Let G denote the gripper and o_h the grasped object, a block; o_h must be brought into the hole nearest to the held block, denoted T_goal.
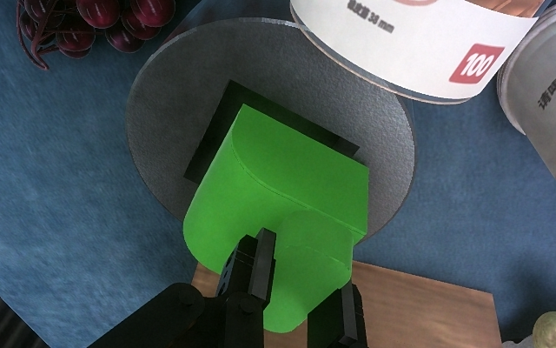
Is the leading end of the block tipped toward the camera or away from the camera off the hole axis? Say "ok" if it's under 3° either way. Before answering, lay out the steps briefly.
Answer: If it were straight, the block would be seen about 41° from end-on
It's seen about 43° from end-on
Its rear end leans 43 - 41 = 2° away from the camera, so its leading end points toward the camera
So: ok

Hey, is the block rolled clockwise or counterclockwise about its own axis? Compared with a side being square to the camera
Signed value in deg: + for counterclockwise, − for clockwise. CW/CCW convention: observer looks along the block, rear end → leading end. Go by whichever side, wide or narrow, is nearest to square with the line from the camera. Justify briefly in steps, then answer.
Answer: Across its leading end, its midline runs from [217, 151] to [333, 208]
Square to the camera, that would run from [213, 164] to [340, 197]
So it's rolled about 16° clockwise
So: -16

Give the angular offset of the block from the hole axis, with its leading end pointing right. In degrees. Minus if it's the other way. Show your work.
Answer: Leading end at [276, 180]
20 mm back along its center line: [268, 211]
If it were straight, that would be at [268, 210]
The difference has a component of 0.2 px right
At about 2.31 px/mm, that's 0.2 / 2.31 = 0.1 mm
Its rear end leans asin(0.1 / 20) = 0° that way
So: 0

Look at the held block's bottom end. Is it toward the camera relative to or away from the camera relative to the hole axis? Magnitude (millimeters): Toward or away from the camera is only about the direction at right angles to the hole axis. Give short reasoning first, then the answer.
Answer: Leading end at [276, 180], hole at [265, 163]
Gap along the axis ≈ 2.7 mm
Pushed straight in, it lands at [277, 177]
Its miss has a component of 10.2 px away from the camera
Scale that way ≈ 1.64 px/mm
Offset = 10.2 / 1.64 = 6.2 mm
So: away, 6.2 mm
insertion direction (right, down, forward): [0.17, -0.63, 0.76]
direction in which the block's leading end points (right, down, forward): [0.17, -0.65, 0.74]
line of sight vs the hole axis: 40°
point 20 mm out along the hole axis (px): [256, 191]
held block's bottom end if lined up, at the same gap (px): [264, 166]
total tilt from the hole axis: 1°
